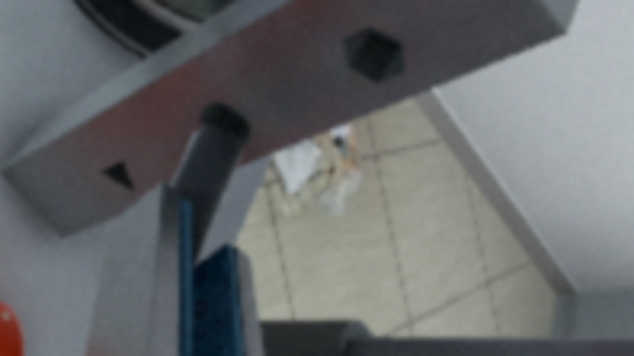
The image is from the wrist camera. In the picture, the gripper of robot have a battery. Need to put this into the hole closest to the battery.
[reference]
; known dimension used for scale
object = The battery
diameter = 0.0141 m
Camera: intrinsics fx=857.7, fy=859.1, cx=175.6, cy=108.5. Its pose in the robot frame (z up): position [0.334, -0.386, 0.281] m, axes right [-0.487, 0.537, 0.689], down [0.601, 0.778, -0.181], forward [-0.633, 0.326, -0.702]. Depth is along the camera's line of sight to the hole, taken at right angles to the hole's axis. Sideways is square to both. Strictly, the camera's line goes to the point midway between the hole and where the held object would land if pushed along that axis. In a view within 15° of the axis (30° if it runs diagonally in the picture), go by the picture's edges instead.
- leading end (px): x=219, y=140
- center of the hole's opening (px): x=224, y=125
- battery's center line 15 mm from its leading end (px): x=201, y=181
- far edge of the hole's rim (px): x=214, y=140
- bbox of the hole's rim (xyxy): [199, 102, 250, 147]
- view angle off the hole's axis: 50°
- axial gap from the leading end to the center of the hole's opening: 10 mm
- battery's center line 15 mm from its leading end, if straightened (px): x=193, y=176
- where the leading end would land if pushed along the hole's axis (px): x=236, y=117
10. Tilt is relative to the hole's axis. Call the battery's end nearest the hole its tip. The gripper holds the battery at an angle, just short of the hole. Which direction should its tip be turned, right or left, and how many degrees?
Right, 9 degrees
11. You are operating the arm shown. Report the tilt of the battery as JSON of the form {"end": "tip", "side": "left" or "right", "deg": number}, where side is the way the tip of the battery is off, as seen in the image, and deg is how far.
{"end": "tip", "side": "left", "deg": 9}
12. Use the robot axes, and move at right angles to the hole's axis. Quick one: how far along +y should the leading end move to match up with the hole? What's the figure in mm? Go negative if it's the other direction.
2
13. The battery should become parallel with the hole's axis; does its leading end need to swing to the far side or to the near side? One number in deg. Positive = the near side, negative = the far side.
-1
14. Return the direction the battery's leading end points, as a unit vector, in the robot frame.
[-0.99, -0.15, -0.07]
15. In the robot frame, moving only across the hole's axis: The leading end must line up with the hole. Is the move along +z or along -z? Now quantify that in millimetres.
6 mm -z
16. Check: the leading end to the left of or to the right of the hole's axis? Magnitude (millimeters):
1 mm right
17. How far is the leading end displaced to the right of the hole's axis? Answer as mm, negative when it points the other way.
1
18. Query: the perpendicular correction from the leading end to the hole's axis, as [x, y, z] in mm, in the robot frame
[0.0, 1.8, -5.9]
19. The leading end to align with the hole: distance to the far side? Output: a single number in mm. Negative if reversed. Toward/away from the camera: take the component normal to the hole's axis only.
6
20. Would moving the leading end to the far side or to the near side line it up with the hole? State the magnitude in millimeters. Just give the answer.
6 mm to the far side
